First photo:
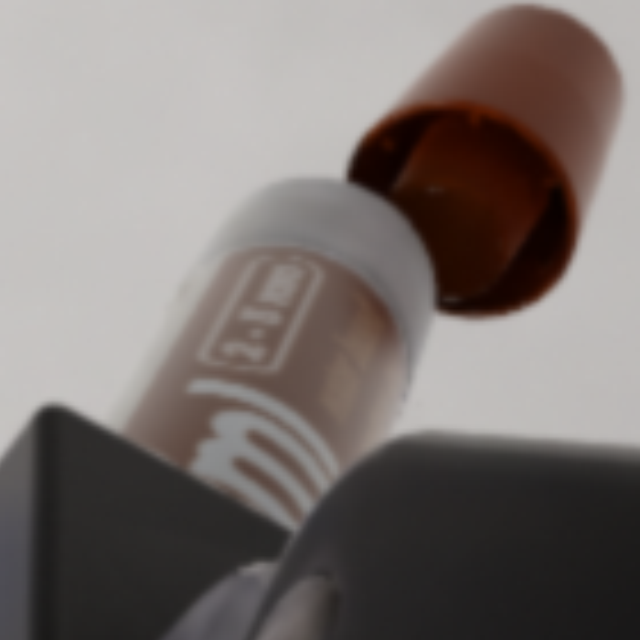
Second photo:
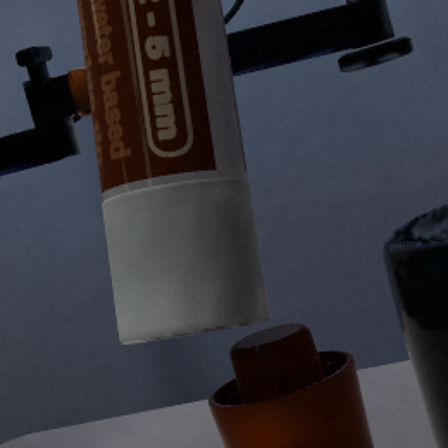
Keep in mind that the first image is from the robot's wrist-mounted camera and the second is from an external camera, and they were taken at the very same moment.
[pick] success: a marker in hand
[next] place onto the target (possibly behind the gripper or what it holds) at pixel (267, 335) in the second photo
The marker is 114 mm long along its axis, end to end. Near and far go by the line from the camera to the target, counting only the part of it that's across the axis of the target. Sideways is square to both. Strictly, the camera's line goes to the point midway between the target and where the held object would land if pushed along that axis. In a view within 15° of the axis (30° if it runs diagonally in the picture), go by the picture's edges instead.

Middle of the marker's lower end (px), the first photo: (317, 290)
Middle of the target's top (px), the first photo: (439, 243)
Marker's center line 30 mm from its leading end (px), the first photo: (249, 431)
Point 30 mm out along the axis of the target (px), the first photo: (313, 450)
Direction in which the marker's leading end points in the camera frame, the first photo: [0.14, -0.28, 0.95]
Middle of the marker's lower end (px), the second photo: (196, 332)
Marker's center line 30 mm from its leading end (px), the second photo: (160, 81)
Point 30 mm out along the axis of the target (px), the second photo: (196, 95)
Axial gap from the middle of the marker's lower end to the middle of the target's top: 3.7 mm
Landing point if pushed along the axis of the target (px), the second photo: (205, 362)
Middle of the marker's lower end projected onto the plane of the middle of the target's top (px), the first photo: (332, 267)
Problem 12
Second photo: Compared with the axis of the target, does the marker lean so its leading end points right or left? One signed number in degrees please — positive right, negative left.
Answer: -8
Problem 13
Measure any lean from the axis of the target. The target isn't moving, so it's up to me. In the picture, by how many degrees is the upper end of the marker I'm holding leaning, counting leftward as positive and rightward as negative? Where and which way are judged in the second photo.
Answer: -8°
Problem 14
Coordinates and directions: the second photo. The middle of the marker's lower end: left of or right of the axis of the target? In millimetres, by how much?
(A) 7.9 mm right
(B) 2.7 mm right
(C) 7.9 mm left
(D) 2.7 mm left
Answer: C
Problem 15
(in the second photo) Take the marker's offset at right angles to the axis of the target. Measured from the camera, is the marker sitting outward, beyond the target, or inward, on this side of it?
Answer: Inward
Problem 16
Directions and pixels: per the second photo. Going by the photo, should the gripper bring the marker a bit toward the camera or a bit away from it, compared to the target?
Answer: A bit away from the camera, 4.0 mm.
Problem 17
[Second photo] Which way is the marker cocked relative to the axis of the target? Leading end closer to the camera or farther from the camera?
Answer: Closer
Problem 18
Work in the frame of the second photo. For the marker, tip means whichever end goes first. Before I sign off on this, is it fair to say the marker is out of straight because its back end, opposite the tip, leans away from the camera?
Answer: Yes
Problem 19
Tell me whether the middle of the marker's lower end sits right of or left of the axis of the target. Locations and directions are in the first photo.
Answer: Left
